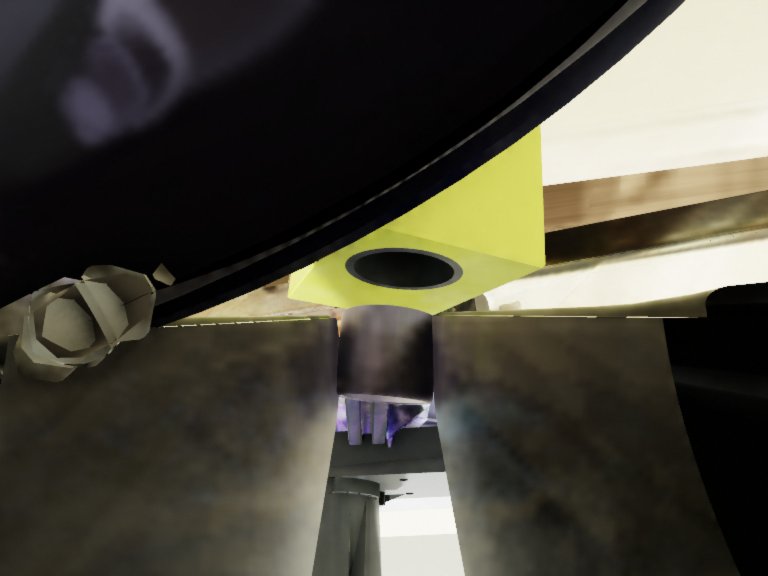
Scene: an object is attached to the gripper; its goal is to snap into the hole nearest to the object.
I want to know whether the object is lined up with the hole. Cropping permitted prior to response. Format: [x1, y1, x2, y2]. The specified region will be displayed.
[300, 180, 530, 410]
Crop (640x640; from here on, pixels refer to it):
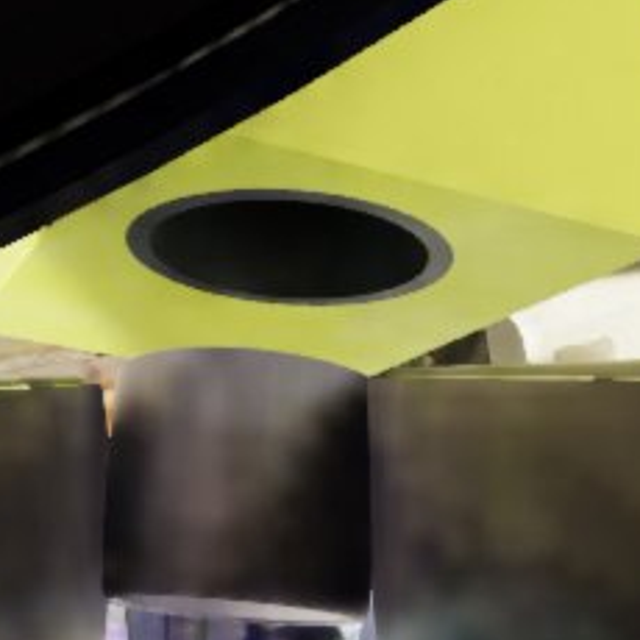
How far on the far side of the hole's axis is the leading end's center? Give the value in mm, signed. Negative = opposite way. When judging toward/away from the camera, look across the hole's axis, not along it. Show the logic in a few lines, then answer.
Leading end at (249, 385), hole at (288, 254)
Gap along the axis ≈ 8.3 mm
Pushed straight in, it lands at (258, 269)
Its miss has a component of 17.0 px away from the camera
Scale that way ≈ 4.99 px/mm
Offset = 17.0 / 4.99 = 3.4 mm
Final answer: 3.4
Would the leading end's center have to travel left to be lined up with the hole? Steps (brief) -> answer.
Leading end at (249, 385), hole at (288, 254)
Gap along the axis ≈ 8.3 mm
Pushed straight in, it lands at (258, 269)
Its miss has a component of 28.4 px left
Scale that way ≈ 14.62 px/mm
Offset = 28.4 / 14.62 = 1.9 mm
Final answer: No
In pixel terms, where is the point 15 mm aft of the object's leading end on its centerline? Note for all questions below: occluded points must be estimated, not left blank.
(230, 611)
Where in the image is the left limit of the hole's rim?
(149, 244)
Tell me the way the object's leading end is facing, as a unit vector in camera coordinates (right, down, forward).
[0.09, -0.94, 0.32]
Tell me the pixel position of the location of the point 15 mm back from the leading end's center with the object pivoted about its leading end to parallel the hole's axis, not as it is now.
(232, 612)
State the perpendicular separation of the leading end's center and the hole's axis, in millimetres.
3.9 mm
